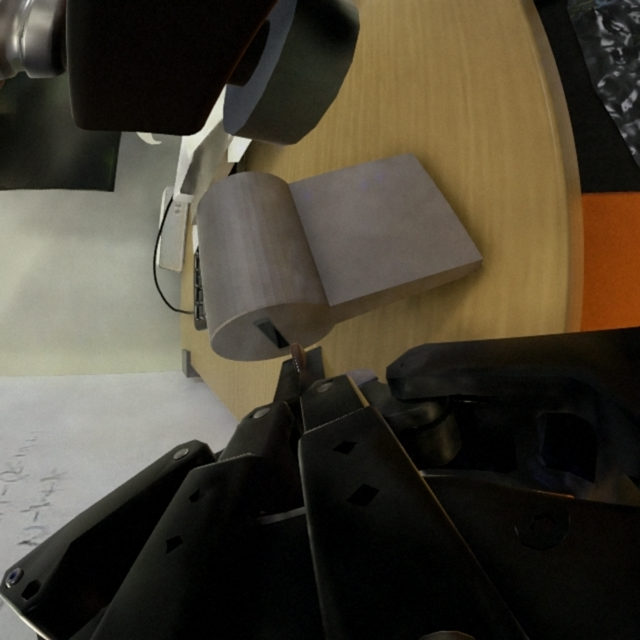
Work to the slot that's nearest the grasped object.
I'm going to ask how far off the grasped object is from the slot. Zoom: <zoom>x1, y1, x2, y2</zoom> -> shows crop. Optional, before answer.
<zoom>220, 260, 350, 390</zoom>
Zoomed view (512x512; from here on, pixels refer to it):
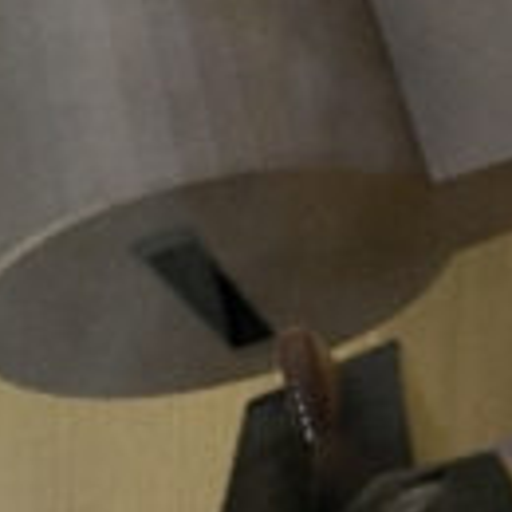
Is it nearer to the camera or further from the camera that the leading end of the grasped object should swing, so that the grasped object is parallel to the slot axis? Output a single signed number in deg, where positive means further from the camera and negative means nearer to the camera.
-1
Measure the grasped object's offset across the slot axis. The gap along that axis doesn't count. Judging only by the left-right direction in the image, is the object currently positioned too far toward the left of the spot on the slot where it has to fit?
No
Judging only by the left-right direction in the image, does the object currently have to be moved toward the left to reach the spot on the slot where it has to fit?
Yes
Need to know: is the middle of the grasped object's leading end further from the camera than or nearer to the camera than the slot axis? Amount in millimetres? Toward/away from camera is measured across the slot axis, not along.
Nearer, 3.4 mm
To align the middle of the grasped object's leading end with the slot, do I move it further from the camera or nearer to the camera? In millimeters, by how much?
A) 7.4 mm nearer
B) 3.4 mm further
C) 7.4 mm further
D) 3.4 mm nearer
B
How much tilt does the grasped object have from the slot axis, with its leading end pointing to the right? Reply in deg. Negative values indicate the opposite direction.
0
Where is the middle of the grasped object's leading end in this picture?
[318, 361]
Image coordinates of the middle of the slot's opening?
[216, 300]
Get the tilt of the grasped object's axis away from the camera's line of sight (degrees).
70 degrees
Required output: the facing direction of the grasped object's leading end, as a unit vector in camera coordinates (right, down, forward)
[-0.28, -0.87, 0.42]
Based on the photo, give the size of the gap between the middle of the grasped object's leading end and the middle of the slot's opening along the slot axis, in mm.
9.1 mm
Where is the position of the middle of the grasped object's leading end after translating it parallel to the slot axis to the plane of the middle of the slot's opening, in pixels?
[291, 264]
